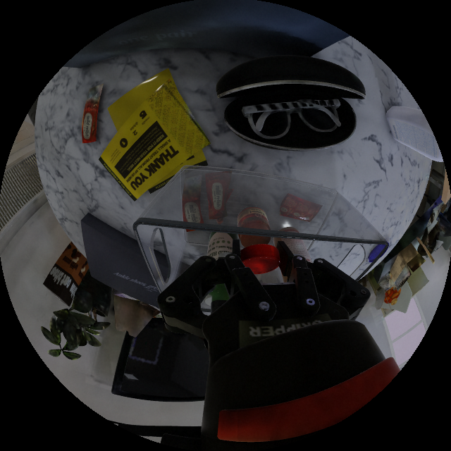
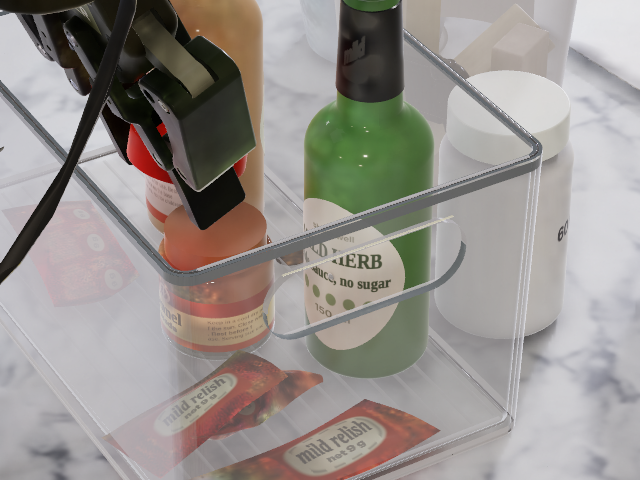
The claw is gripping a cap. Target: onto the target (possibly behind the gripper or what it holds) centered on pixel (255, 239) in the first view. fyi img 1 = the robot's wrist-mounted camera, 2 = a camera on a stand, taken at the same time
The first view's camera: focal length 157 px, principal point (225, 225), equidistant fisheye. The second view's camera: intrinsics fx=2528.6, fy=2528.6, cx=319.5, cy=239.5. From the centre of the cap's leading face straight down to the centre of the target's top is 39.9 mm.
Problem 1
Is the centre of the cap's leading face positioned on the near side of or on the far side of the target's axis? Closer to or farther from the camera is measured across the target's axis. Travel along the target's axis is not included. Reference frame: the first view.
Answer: Near side
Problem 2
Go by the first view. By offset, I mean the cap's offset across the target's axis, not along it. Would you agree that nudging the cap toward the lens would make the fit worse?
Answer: Yes
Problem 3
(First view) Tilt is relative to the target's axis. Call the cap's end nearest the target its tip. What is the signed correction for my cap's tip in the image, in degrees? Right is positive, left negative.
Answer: -3°
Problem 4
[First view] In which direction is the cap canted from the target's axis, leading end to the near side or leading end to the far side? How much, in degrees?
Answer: 11 degrees to the near side
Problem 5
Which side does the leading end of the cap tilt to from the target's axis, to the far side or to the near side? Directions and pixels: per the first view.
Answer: Near side
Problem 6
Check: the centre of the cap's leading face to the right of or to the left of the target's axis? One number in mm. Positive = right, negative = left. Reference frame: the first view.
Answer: -1
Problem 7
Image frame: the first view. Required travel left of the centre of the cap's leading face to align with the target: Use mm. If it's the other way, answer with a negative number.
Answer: -1
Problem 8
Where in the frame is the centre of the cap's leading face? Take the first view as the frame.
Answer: (258, 255)
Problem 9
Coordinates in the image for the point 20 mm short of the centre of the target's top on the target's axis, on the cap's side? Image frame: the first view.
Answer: (257, 250)
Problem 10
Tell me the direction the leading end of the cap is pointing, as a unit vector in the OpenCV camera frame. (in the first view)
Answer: [0.02, -0.76, 0.65]
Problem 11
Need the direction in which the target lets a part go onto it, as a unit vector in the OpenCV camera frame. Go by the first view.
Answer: [0.02, -0.63, 0.78]
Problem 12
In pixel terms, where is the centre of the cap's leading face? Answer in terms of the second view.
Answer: (186, 158)
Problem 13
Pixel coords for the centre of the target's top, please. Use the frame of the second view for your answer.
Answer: (215, 226)
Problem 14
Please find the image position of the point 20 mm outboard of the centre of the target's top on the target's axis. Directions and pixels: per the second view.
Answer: (213, 183)
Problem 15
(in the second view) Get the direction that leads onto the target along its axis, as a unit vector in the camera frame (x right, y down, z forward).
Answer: [0.00, 0.81, 0.58]
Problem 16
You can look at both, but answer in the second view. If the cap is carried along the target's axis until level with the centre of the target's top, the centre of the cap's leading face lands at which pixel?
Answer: (189, 245)
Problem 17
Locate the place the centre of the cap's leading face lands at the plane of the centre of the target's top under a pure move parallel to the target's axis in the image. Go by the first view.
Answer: (253, 230)
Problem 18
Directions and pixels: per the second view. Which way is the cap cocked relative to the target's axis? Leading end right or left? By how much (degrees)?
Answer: 9 degrees left
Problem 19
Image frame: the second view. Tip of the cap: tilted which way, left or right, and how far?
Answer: 9° to the left
